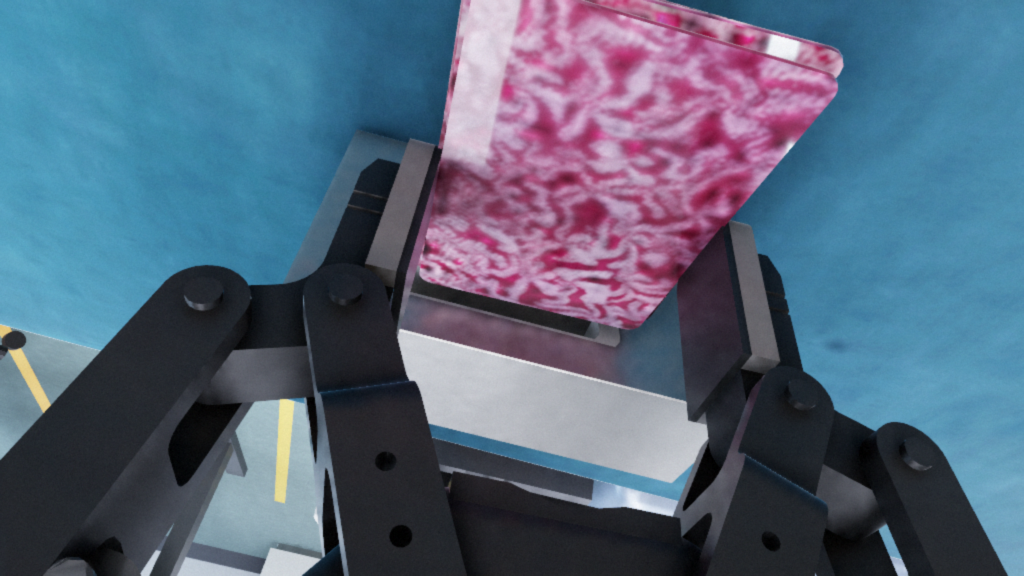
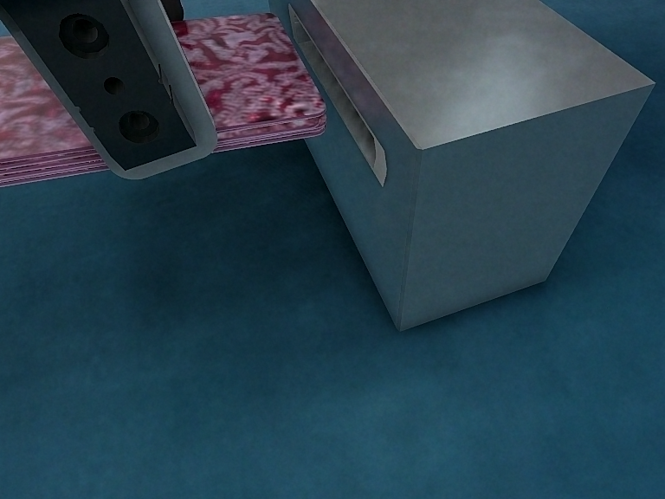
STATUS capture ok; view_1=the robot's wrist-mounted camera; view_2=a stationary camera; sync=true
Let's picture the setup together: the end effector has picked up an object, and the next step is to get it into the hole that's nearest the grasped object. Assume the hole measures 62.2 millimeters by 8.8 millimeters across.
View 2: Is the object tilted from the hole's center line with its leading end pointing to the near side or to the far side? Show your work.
If it were straight, the object would be seen about 79° from end-on
It's seen about 77° from end-on
Its rear end leans 79 - 77 = 2° to the near side, so its leading end points to the far side
=> Far side
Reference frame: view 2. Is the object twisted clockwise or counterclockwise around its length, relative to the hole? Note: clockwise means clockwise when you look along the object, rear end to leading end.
Counterclockwise
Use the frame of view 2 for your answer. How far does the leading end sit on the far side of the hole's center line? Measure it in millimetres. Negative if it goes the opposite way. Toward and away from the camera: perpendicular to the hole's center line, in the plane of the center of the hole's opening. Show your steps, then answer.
View 2: leading end at [299, 64], hole at [329, 82]
View 1: leading end at [530, 297], hole at [484, 296]
Let g be the gap along the axis, d the offset away from view 2's camera, and s the offset downward in view 2
s ≈ -5.9 mm
In view 2 it looks 6.8 mm out along the axis: 0.97 g + 0.24 d + 0.01 s = 6.8
In view 1 it looks 11.1 mm across the axis (right is positive): 0.82 d - 0.57 s = 11.1
Solving: g = 4.7 mm, d = 9.4 mm
=> 9.4
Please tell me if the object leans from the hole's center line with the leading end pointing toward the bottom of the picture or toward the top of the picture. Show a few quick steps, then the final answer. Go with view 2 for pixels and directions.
Leading end at [299, 64]
50 mm back along its center line: [101, 89]
If it were straight, that would be at [110, 110]
The difference has a component of 22.6 px toward the top of the picture
At about 4.42 px/mm, that's 22.6 / 4.42 = 5.1 mm
Its rear end leans asin(5.1 / 50) = 6° that way, so its leading end points toward the bottom of the picture
=> Down
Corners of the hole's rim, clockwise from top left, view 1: [372, 253], [600, 312], [597, 339], [362, 279]
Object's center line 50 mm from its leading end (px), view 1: [587, 173]
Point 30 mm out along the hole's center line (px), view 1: [506, 220]
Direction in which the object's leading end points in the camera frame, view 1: [-0.20, 0.49, 0.85]
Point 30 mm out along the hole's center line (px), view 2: [214, 111]
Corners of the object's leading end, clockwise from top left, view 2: [275, 12], [331, 108], [330, 131], [276, 32]
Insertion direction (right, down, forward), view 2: [0.94, -0.29, 0.16]
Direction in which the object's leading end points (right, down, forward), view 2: [0.95, -0.21, 0.23]
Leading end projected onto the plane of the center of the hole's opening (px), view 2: [316, 60]
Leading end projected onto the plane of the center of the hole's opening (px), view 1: [526, 307]
